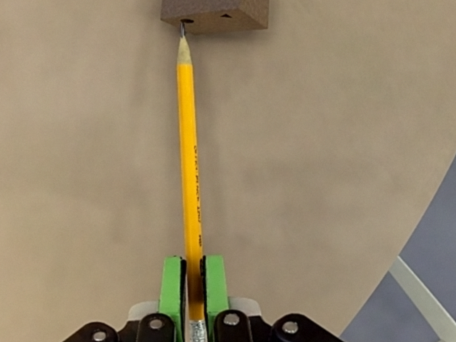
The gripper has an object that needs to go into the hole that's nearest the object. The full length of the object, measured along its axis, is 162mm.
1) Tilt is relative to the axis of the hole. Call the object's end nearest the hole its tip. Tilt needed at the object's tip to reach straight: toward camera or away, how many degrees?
Toward, 14°
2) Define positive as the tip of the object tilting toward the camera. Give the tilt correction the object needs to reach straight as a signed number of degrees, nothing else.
14
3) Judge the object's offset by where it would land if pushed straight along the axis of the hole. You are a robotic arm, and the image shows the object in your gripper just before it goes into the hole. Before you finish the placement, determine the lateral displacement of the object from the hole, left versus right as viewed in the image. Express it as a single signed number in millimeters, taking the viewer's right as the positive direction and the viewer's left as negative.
-2.4 mm
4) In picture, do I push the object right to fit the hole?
Yes
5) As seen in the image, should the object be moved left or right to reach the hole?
Right
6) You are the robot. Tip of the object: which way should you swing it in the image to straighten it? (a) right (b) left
a
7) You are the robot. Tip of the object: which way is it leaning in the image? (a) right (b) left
b
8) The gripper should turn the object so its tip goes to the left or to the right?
So the tip goes to the right.
